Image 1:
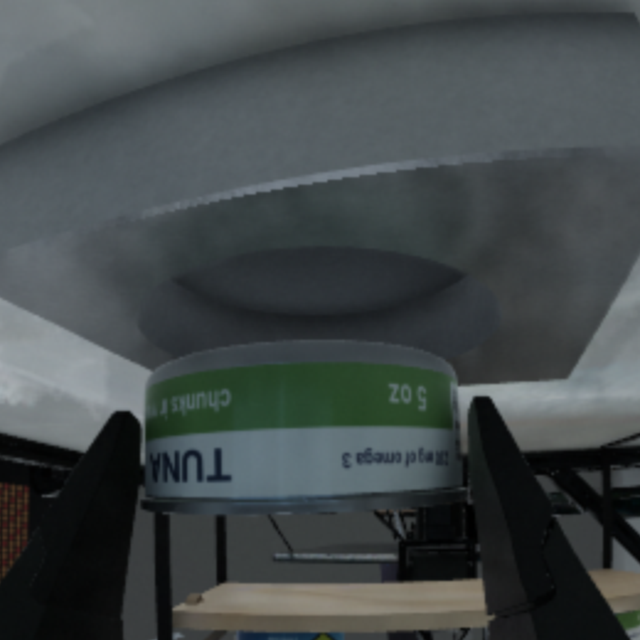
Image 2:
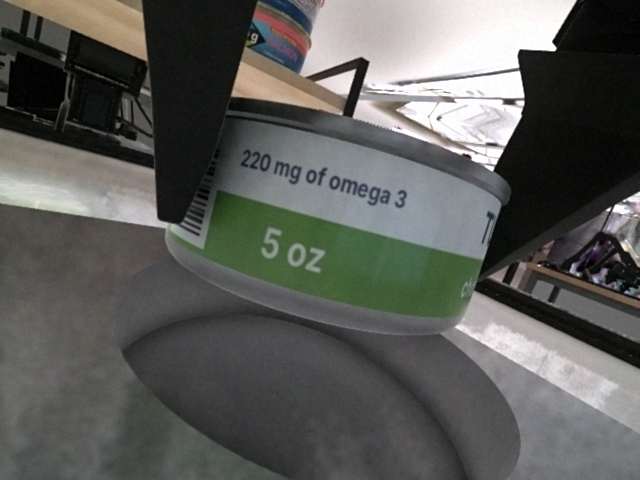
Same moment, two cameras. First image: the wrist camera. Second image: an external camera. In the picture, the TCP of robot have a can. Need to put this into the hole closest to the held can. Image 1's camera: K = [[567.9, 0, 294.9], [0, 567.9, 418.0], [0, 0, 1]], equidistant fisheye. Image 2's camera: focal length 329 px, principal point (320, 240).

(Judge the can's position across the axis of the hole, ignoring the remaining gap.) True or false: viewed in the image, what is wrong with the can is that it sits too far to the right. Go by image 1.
False
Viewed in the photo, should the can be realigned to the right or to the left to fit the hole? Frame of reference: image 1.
Right
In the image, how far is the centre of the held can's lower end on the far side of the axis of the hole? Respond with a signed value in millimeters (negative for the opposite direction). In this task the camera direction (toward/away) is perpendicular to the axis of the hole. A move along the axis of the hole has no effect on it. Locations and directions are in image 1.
21.0
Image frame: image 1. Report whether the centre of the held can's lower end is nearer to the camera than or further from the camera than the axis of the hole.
further
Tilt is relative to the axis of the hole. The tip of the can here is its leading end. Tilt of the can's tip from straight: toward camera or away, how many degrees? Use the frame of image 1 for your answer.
Toward, 5°
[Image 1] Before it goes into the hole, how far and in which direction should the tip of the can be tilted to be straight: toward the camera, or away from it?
5° away from the camera
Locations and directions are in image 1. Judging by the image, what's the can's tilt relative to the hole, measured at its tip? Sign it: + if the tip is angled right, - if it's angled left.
-2°
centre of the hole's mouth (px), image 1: (319, 331)
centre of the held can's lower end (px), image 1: (300, 373)
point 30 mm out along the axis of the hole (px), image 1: (320, 458)
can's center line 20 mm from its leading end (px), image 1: (302, 447)
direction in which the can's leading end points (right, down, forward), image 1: [-0.03, -0.99, 0.11]
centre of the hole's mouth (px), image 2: (322, 323)
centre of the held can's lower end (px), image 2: (313, 276)
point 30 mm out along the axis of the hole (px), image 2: (365, 202)
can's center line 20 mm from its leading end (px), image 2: (331, 210)
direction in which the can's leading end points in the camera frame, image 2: [-0.26, 0.96, 0.10]
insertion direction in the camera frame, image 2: [-0.32, 0.93, 0.16]
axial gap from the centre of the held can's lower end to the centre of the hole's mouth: 4.6 mm
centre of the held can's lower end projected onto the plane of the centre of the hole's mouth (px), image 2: (308, 290)
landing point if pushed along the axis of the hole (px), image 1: (300, 357)
